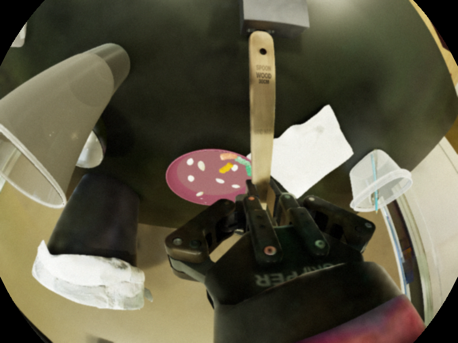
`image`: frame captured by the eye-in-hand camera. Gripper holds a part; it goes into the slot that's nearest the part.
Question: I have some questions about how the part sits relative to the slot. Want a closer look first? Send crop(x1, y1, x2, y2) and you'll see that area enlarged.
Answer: crop(210, 10, 320, 120)
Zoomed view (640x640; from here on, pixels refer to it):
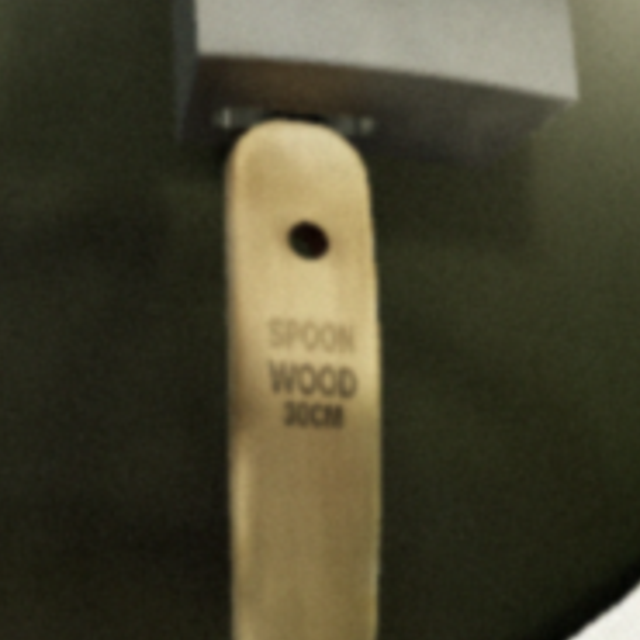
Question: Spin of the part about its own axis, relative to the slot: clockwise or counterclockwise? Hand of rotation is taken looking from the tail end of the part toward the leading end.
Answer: Clockwise
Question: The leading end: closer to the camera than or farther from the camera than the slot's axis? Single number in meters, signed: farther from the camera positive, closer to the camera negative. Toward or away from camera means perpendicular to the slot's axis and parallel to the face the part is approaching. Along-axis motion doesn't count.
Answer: -0.0001
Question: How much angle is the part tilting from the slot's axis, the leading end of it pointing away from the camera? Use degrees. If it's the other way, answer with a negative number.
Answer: 4
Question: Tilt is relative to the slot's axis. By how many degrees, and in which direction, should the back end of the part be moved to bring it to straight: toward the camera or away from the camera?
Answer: 4°, away from the camera
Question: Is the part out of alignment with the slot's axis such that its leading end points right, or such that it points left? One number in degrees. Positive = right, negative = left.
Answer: -1
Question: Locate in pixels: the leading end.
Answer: [293, 127]
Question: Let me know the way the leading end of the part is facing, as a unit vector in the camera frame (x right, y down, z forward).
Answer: [-0.02, -0.94, -0.34]
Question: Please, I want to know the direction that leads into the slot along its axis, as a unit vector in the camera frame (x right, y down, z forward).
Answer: [-0.02, -0.91, -0.41]
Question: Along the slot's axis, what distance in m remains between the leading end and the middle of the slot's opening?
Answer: 0.0012 m
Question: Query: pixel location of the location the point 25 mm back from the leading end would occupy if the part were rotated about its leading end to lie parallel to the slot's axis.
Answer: [298, 278]
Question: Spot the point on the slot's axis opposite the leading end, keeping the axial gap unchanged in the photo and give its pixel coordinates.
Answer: [294, 127]
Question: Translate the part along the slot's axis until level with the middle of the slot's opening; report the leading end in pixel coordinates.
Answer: [292, 121]
